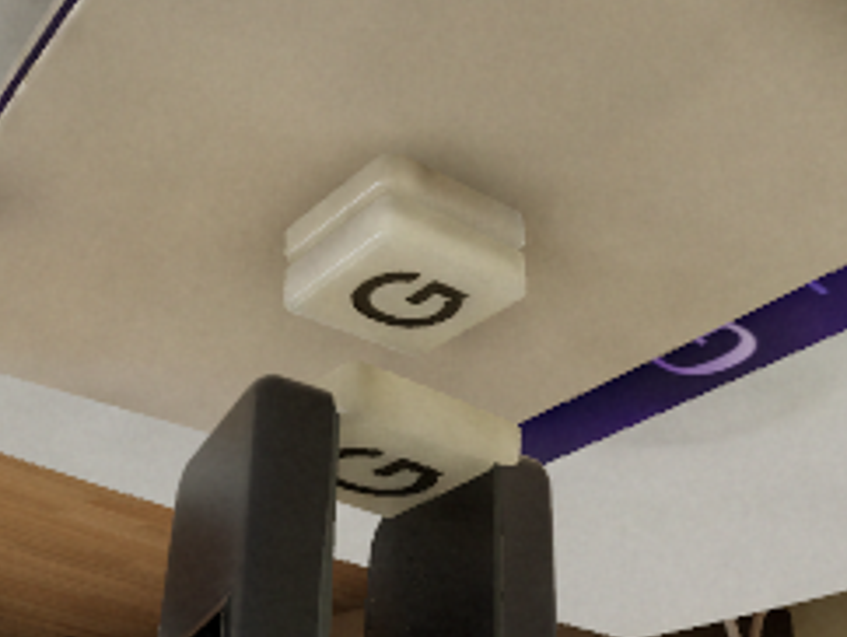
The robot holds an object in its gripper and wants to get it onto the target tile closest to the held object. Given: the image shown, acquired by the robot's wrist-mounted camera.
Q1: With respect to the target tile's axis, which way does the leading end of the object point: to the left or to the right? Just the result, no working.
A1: right

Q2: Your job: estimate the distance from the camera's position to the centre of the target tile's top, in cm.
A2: 11.7 cm

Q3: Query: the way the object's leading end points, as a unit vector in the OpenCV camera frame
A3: [0.11, -0.89, 0.43]

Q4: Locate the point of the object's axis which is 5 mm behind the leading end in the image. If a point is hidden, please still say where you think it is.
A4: (376, 474)

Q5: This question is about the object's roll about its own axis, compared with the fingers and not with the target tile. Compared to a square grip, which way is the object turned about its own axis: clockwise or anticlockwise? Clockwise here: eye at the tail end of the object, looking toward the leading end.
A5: clockwise

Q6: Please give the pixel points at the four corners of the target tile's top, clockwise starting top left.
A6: (277, 311), (388, 230), (535, 296), (417, 363)

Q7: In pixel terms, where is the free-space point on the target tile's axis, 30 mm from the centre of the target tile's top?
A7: (405, 580)

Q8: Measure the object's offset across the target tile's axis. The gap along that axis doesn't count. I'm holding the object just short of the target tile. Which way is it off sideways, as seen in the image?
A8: Left.

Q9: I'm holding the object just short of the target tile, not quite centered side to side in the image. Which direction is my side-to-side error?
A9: Leftward.

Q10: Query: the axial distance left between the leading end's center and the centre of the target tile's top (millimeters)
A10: 17 mm

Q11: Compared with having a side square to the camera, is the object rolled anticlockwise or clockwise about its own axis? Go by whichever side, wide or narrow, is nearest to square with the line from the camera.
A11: clockwise

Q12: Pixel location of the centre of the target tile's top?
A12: (404, 303)

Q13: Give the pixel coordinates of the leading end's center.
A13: (381, 425)

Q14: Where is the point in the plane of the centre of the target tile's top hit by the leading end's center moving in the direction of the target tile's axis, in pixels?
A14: (382, 269)

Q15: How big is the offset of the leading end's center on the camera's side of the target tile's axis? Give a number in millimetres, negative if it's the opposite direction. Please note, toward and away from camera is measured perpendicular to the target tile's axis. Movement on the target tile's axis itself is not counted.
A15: 7

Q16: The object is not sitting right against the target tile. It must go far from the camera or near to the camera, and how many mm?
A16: Far from the camera, by 7 mm.
